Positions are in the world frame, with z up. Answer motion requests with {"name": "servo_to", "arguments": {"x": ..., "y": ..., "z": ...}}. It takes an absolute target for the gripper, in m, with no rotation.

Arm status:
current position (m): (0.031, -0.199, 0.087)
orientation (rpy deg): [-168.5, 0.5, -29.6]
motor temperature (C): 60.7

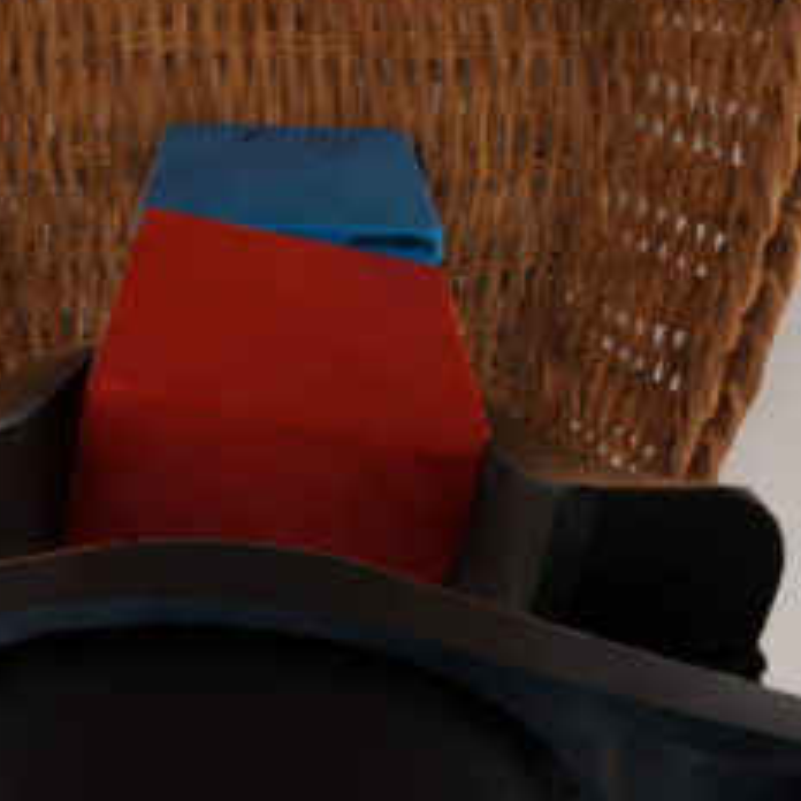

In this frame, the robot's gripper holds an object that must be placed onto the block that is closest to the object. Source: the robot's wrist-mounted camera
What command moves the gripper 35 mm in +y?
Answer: {"name": "servo_to", "arguments": {"x": 0.031, "y": -0.164, "z": 0.087}}

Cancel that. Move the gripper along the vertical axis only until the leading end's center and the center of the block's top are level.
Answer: {"name": "servo_to", "arguments": {"x": 0.031, "y": -0.199, "z": 0.086}}
